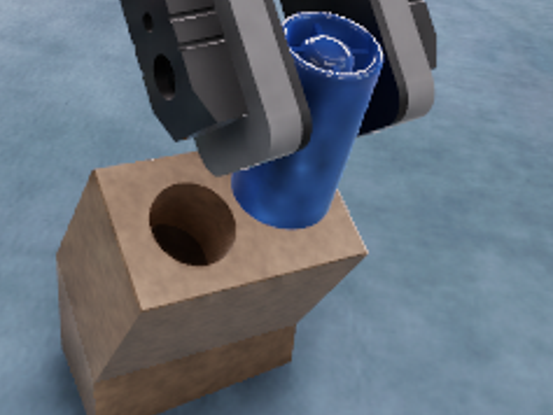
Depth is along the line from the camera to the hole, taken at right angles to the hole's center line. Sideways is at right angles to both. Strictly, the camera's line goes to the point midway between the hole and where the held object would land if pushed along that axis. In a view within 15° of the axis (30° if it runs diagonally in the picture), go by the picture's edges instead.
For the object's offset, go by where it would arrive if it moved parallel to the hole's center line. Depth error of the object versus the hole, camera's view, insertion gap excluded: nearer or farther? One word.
nearer
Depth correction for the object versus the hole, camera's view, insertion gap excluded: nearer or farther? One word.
farther
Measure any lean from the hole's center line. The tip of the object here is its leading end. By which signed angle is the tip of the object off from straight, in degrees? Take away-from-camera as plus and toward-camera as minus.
-7.9°
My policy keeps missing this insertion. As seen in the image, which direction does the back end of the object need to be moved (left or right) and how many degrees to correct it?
Right, 12.6 degrees
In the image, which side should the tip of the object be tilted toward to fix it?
Left
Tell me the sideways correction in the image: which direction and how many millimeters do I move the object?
Left, 9.1 mm
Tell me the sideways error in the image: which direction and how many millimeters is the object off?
Right, 9.1 mm
